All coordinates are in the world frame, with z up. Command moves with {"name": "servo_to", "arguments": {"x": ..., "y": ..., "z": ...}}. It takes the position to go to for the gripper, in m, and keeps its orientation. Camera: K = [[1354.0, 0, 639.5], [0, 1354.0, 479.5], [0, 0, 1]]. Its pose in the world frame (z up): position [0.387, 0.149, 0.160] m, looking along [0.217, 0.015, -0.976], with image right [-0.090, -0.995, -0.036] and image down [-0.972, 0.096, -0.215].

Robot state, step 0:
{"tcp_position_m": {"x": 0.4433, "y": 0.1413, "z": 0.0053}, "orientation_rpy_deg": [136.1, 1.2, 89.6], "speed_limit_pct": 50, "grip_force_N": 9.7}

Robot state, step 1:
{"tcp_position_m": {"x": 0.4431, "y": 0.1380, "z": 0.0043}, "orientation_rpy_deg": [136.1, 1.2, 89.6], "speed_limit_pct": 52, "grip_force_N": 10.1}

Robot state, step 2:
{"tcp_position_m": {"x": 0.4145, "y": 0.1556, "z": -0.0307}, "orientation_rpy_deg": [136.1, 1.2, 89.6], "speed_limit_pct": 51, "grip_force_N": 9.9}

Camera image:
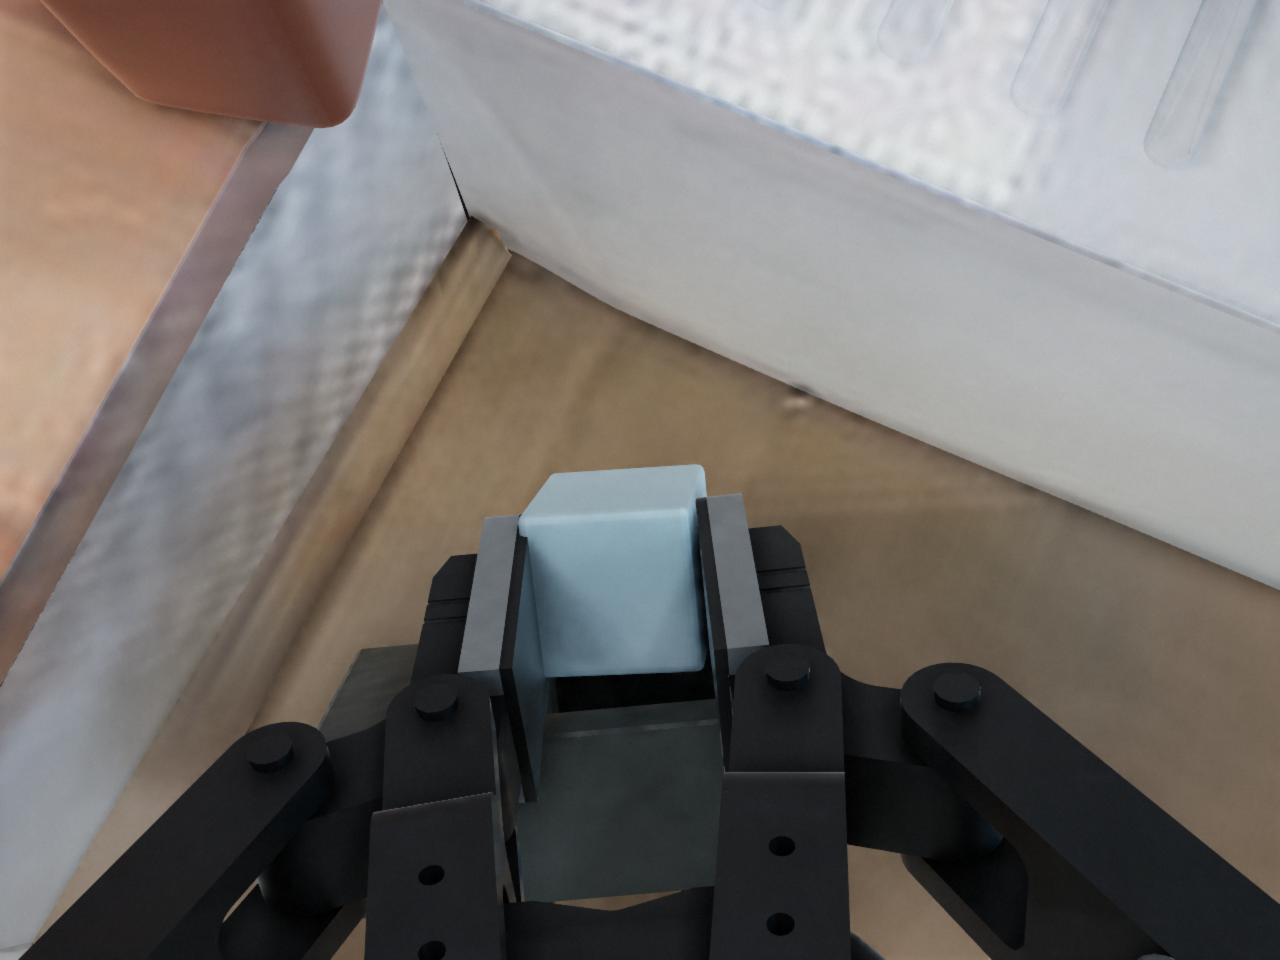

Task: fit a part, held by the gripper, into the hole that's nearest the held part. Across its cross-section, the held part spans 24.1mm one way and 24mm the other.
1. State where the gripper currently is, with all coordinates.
{"x": 0.4145, "y": 0.1556, "z": -0.0307}
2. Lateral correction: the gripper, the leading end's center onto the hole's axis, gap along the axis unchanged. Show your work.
Now at {"x": 0.4145, "y": 0.1556, "z": -0.0307}
Move by {"x": 0.0015, "y": 0.0004, "z": -0.0029}
x: 0.4145 + 0.0015 = 0.4160
y: 0.1556 + 0.0004 = 0.1560
z: -0.0307 - 0.0029 = -0.0336
=> {"name": "servo_to", "arguments": {"x": 0.4160, "y": 0.1560, "z": -0.0336}}
